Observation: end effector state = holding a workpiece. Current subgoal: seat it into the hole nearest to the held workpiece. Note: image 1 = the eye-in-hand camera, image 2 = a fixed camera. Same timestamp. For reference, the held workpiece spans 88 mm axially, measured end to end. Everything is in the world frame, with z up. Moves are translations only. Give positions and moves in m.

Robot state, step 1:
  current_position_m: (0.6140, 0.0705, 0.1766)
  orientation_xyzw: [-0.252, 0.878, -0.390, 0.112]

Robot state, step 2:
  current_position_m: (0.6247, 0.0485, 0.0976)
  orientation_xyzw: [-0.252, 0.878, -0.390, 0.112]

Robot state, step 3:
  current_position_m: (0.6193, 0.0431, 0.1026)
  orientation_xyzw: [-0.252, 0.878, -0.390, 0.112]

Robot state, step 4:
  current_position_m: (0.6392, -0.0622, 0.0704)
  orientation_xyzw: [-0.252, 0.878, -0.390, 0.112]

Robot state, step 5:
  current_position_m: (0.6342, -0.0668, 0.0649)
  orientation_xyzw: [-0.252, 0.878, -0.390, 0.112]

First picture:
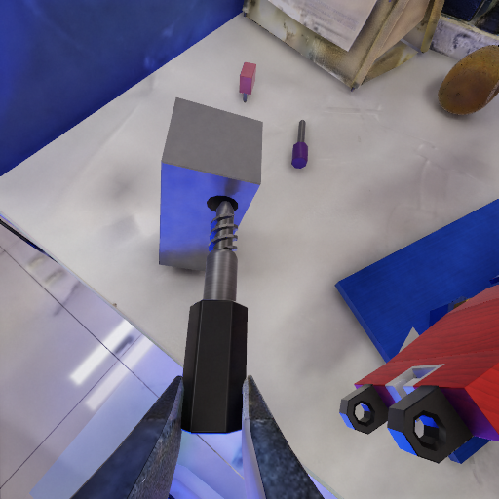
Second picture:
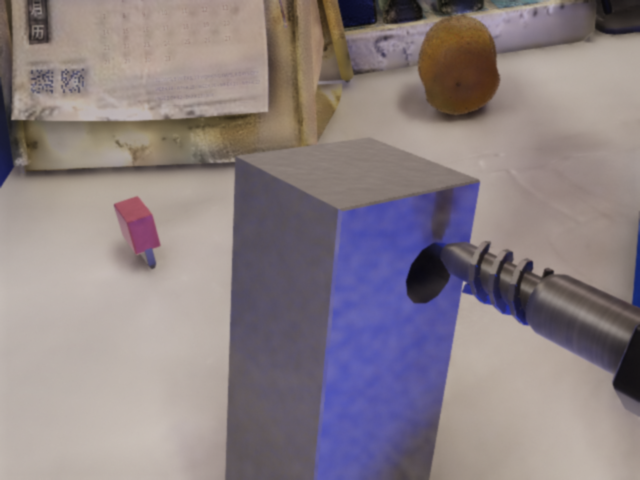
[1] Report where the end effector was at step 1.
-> (0.6140, 0.0705, 0.1766)
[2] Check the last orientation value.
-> [-0.252, 0.878, -0.390, 0.112]
